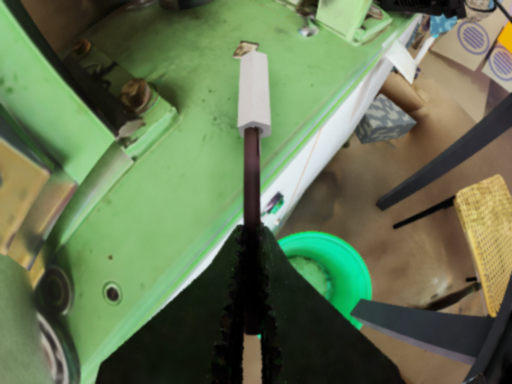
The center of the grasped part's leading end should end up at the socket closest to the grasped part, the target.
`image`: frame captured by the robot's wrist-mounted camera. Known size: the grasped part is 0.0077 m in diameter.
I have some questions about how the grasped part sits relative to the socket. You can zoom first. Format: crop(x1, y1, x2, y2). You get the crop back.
crop(190, 100, 290, 200)
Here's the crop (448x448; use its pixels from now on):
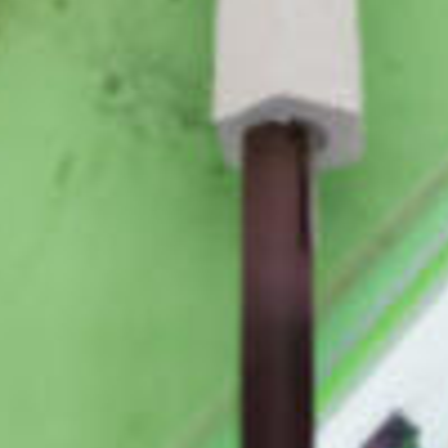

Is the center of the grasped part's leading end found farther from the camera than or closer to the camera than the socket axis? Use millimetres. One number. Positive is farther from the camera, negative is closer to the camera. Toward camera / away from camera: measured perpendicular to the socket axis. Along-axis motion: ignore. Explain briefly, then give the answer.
Leading end at (276, 138), socket at (290, 139)
Gap along the axis ≈ 2.3 mm
Pushed straight in, it lands at (276, 121)
Its miss has a component of 18.5 px closer to the camera
Scale that way ≈ 4.91 px/mm
Offset = 18.5 / 4.91 = 3.8 mm
Answer: -3.8

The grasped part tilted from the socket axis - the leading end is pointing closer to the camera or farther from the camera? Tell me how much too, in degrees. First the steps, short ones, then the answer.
If it were straight, the grasped part would be seen about 57° from end-on
It's seen about 60° from end-on
Its back end leans 60 - 57 = 3° farther from the camera, so its leading end points closer to the camera
Answer: 3° closer

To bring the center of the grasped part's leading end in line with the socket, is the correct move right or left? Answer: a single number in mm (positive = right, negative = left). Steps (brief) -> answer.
Leading end at (276, 138), socket at (290, 139)
Gap along the axis ≈ 2.3 mm
Pushed straight in, it lands at (276, 121)
Its miss has a component of 14.8 px left
Scale that way ≈ 8.94 px/mm
Offset = 14.8 / 8.94 = 1.7 mm
Answer: 1.7

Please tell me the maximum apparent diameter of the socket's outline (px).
76

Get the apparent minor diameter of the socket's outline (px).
41

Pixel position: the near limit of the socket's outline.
(291, 118)

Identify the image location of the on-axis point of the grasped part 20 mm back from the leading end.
(276, 308)

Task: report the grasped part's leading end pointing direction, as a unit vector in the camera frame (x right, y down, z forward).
[-0.01, -0.97, 0.26]

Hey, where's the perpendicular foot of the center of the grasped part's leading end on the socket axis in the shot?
(291, 156)
